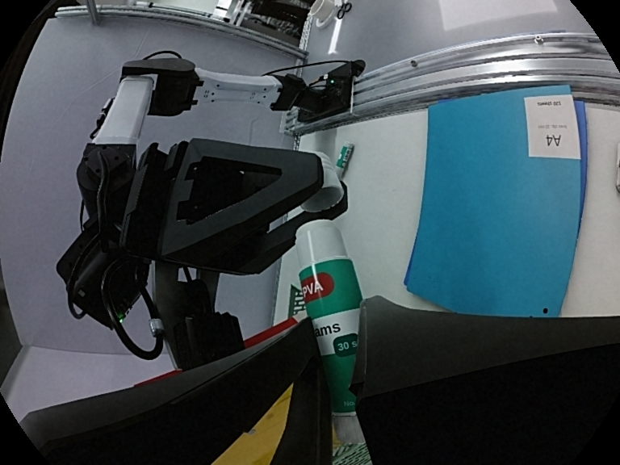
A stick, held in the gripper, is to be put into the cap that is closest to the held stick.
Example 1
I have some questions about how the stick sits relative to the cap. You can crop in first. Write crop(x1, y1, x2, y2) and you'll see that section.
crop(170, 100, 460, 390)
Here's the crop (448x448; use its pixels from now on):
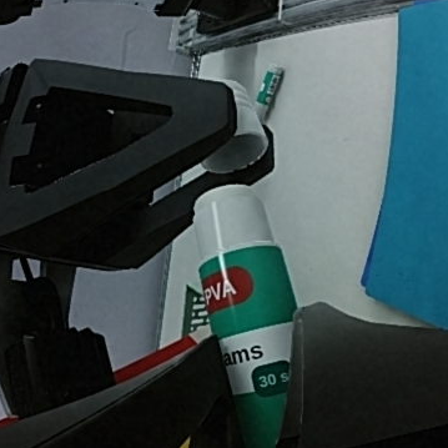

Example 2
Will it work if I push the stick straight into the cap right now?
No. Swing the stick's tail end 4 deg right, pivoting on its leading end. Move the stick 6.4 mm right and 6.4 mm to the far side. Then guide it straight in.
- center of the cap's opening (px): (234, 153)
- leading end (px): (224, 199)
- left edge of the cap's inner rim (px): (204, 164)
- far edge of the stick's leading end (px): (230, 211)
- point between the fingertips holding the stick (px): (264, 351)
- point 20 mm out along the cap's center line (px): (258, 217)
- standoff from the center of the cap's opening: 15.1 mm
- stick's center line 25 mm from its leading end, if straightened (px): (257, 297)
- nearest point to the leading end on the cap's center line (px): (252, 200)
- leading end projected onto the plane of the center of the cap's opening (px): (208, 149)
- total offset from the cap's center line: 9.1 mm
